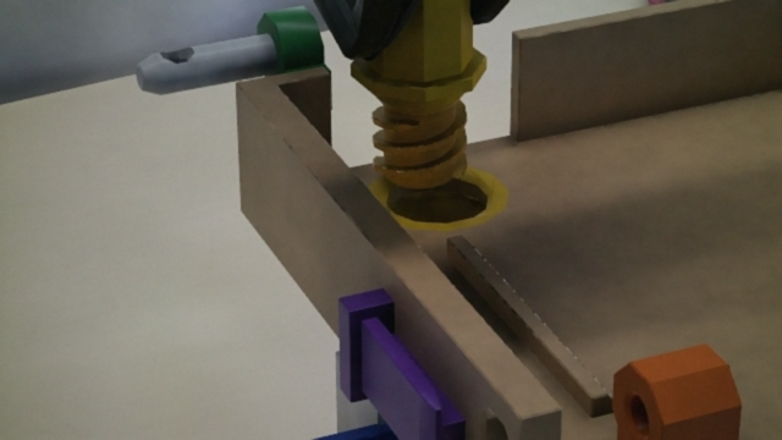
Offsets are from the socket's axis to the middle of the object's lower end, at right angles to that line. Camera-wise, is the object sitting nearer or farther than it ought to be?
farther

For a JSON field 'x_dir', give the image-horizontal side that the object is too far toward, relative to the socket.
left

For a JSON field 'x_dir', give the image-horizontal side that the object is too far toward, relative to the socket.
left

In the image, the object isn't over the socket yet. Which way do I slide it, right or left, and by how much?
Right, 3.3 mm
